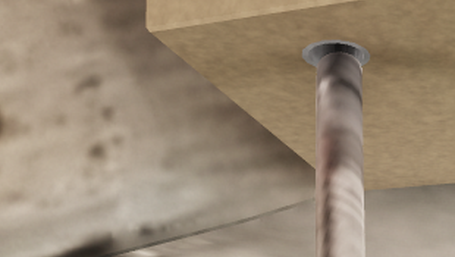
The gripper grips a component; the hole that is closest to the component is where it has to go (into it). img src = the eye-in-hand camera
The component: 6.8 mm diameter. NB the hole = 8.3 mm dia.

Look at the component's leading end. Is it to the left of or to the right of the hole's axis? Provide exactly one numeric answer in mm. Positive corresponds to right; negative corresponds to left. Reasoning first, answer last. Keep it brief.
Leading end at (339, 70), hole at (336, 55)
Gap along the axis ≈ 2.3 mm
Pushed straight in, it lands at (339, 54)
Its miss has a component of 3.3 px right
Scale that way ≈ 6.79 px/mm
Offset = 3.3 / 6.79 = 0.5 mm
Answer: +0.5

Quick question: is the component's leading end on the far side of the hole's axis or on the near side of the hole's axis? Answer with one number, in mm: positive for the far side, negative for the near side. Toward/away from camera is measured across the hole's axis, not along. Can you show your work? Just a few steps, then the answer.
Leading end at (339, 70), hole at (336, 55)
Gap along the axis ≈ 2.3 mm
Pushed straight in, it lands at (339, 54)
Its miss has a component of 1.4 px to the near side
Scale that way ≈ 3.04 px/mm
Offset = 1.4 / 3.04 = 0.5 mm
Answer: -0.5

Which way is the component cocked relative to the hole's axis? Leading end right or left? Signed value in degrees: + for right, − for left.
-1

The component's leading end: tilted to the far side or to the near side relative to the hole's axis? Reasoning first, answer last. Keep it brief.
If it were straight, the component would be seen about 67° from end-on
It's seen about 44° from end-on
Its back end leans 67 - 44 = 23° to the near side, so its leading end points to the far side
Answer: far side

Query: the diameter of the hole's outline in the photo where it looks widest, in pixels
56

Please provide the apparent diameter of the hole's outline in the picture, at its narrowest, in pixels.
25

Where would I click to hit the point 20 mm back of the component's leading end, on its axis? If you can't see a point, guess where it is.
(339, 180)

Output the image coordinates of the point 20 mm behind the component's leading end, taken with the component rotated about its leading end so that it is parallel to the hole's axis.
(337, 208)
